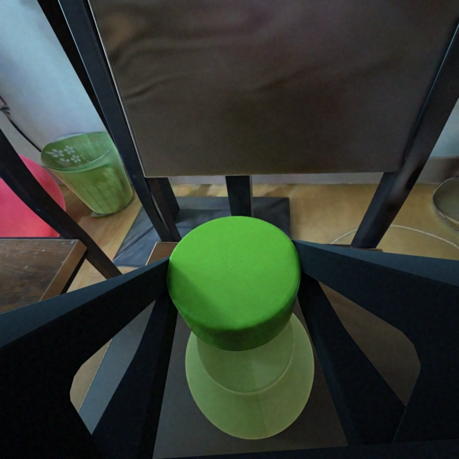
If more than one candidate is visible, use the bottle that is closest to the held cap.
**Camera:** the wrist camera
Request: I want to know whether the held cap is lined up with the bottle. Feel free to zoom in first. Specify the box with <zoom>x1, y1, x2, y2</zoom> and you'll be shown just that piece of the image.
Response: <zoom>100, 179, 380, 459</zoom>
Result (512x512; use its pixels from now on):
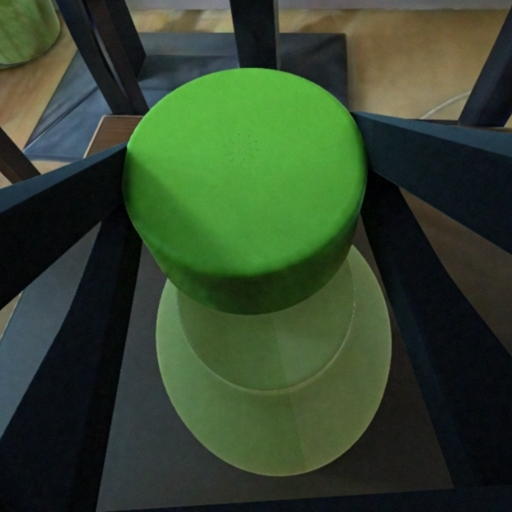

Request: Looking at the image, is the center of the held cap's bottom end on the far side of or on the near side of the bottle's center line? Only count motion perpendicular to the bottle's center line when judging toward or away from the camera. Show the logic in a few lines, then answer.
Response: Leading end at (249, 203), bottle at (262, 280)
Gap along the axis ≈ 10.4 mm
Pushed straight on, it lands at (253, 221)
Its miss has a component of 58.8 px to the far side
Scale that way ≈ 4.15 px/mm
Offset = 58.8 / 4.15 = 14.2 mm
Answer: far side

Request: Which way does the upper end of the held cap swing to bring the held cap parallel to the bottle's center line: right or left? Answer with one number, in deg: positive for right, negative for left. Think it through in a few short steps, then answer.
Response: Leading end at (249, 203)
20 mm back along its center line: (241, 154)
If it were straight, that would be at (241, 158)
The difference has a component of 1.4 px right
At about 5.04 px/mm, that's 1.4 / 5.04 = 0.3 mm
Its upper end leans asin(0.3 / 20) = 1° that way, so its leading end points left
Answer: -1

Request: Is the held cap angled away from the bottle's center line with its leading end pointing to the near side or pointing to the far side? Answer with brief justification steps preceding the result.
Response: If it were straight, the held cap would be seen about 26° from end-on
It's seen about 29° from end-on
Its upper end leans 29 - 26 = 3° to the far side, so its leading end points to the near side
Answer: near side

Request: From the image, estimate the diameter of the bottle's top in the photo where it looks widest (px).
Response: 194

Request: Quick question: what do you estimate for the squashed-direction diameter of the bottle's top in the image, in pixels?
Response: 180

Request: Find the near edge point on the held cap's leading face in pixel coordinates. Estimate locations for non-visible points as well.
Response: (272, 314)

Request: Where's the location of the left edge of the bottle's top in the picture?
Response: (173, 298)

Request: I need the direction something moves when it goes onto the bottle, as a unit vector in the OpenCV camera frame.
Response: [0.11, 0.65, 0.75]
